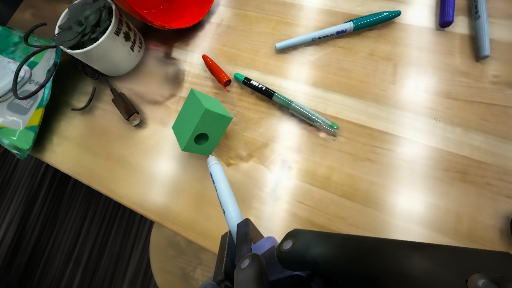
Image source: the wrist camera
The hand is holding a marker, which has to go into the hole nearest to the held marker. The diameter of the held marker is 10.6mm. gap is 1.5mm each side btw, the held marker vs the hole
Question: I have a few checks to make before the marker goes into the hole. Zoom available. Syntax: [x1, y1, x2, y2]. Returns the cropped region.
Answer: [160, 110, 260, 210]
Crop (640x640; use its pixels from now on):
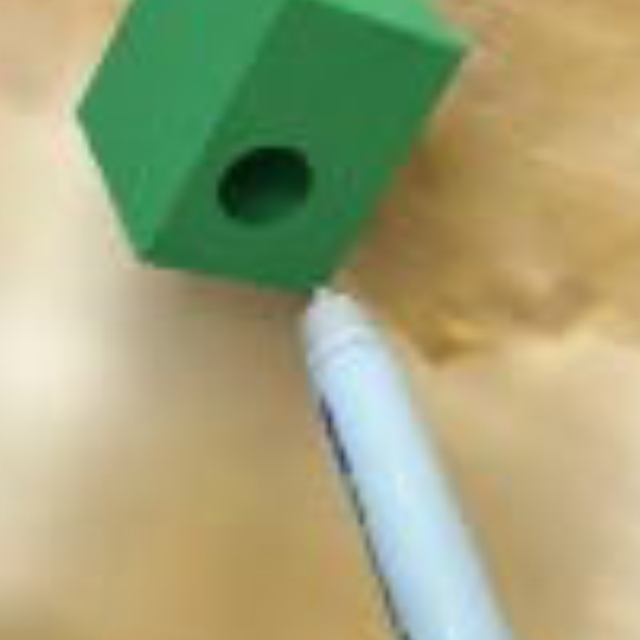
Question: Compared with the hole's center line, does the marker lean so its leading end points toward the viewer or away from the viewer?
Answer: Away
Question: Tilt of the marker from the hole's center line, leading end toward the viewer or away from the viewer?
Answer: Away
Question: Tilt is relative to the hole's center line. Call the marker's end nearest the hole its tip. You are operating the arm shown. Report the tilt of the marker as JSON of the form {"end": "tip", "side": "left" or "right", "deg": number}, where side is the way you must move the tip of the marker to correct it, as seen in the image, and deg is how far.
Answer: {"end": "tip", "side": "left", "deg": 5.3}
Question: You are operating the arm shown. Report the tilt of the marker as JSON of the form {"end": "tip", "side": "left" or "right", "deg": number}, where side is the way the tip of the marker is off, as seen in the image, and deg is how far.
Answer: {"end": "tip", "side": "right", "deg": 5.3}
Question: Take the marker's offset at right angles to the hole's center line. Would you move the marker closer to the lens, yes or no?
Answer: Yes
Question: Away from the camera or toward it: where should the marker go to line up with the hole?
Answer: Toward it
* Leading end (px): [319, 288]
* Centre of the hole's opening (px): [265, 186]
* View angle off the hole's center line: 39.5°
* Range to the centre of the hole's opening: 19.3 cm
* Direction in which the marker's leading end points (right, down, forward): [-0.39, -0.57, 0.72]
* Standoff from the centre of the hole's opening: 21.0 mm
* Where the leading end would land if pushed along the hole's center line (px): [269, 198]
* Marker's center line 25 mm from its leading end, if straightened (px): [391, 415]
